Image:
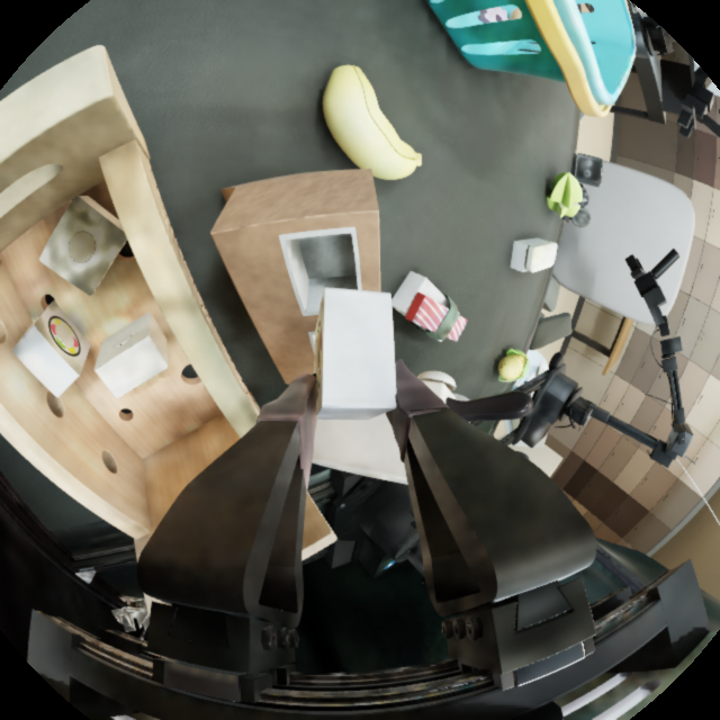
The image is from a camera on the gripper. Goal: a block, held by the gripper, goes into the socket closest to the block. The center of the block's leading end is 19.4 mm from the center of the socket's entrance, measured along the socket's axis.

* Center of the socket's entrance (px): (325, 277)
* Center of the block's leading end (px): (348, 312)
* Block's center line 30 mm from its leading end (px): (348, 393)
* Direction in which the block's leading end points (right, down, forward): [-0.02, -0.96, 0.28]
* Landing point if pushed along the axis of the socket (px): (347, 277)
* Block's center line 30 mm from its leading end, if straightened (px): (349, 385)
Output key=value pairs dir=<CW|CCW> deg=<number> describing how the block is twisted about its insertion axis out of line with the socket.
dir=CW deg=15
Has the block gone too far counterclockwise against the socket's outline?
No
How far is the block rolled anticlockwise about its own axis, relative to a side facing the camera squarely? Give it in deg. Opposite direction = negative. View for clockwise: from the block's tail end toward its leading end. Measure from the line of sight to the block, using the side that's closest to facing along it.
-10
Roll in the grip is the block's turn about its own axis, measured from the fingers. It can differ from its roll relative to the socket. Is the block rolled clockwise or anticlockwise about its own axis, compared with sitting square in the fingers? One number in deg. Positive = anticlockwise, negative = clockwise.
-10
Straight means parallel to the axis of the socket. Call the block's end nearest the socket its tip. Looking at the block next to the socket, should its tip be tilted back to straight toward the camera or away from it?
Its tip should be tilted back away from the camera.
